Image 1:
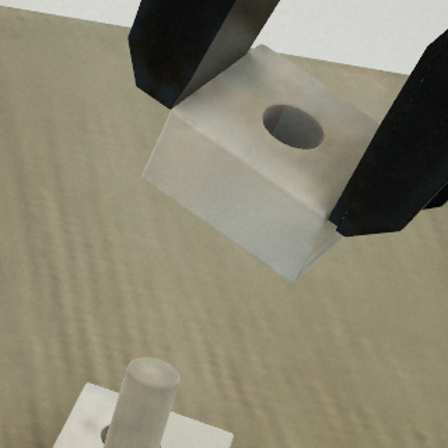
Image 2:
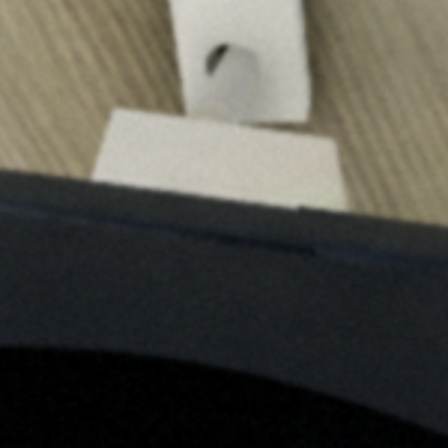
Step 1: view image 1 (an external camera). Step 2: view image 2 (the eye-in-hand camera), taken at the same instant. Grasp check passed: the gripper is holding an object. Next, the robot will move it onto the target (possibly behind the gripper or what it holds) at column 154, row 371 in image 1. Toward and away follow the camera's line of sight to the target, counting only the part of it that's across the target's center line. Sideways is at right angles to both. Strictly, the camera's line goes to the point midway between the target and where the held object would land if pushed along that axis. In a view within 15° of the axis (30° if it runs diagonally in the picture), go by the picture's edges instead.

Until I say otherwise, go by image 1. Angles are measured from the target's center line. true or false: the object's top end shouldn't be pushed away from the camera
false

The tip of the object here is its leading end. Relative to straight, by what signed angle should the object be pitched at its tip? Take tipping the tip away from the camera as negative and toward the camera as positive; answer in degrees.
+10°

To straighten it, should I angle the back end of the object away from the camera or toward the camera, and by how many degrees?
Away from the camera, 10 degrees

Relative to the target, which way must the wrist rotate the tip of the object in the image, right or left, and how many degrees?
Right, 7 degrees

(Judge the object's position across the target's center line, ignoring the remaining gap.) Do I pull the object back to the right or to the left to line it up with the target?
left

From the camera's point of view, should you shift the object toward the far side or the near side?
The near side

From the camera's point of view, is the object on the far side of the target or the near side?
The far side

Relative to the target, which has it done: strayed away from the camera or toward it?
away
